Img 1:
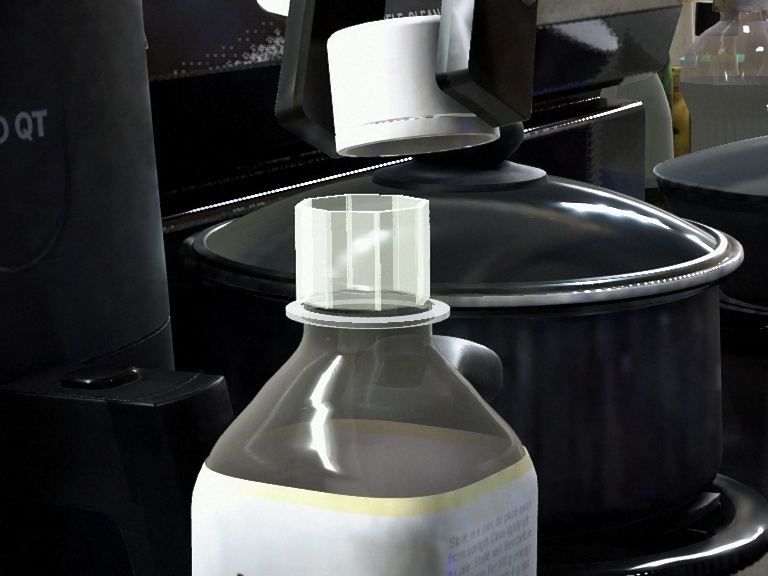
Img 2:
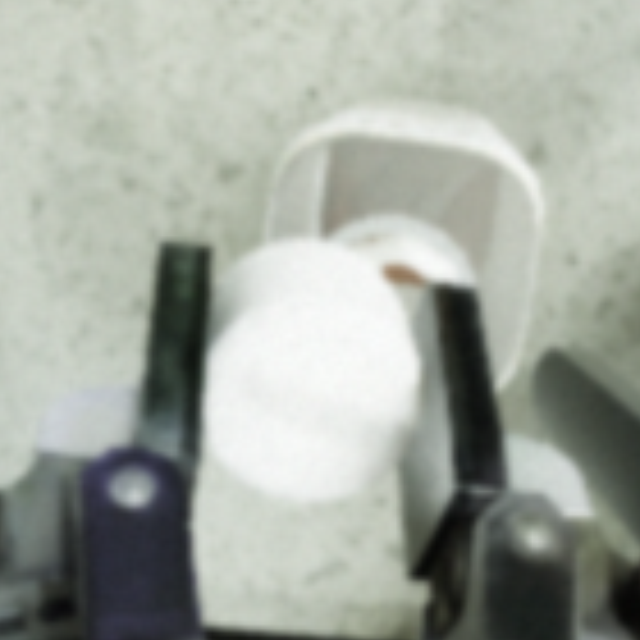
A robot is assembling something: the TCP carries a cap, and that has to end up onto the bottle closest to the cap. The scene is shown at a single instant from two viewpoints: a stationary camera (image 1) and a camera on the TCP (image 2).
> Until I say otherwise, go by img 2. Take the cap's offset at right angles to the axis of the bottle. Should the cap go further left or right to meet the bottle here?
right
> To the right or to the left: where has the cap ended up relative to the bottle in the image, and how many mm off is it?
To the left, 13.1 mm
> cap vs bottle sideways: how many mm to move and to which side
13.1 mm, right
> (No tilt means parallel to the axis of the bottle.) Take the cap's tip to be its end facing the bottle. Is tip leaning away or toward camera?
toward
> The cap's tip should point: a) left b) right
b
